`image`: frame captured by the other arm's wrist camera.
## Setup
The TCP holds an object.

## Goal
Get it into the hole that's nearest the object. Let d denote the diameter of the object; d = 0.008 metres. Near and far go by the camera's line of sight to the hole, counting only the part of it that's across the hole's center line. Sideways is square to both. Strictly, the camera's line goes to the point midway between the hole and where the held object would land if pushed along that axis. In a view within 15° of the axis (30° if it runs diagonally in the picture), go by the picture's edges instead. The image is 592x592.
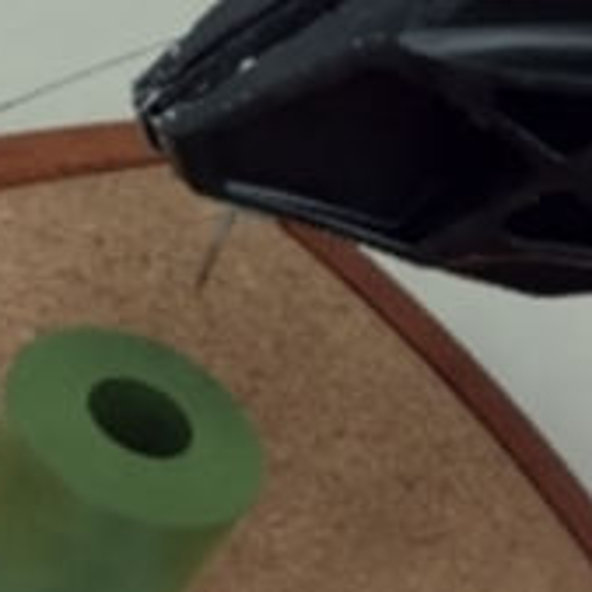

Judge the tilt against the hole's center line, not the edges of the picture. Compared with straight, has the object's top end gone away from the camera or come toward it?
Away
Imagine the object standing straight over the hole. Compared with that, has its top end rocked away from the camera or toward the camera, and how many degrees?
Away from the camera, 6 degrees.
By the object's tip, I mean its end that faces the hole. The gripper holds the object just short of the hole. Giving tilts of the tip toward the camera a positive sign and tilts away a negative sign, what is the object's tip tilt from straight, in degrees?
+6°
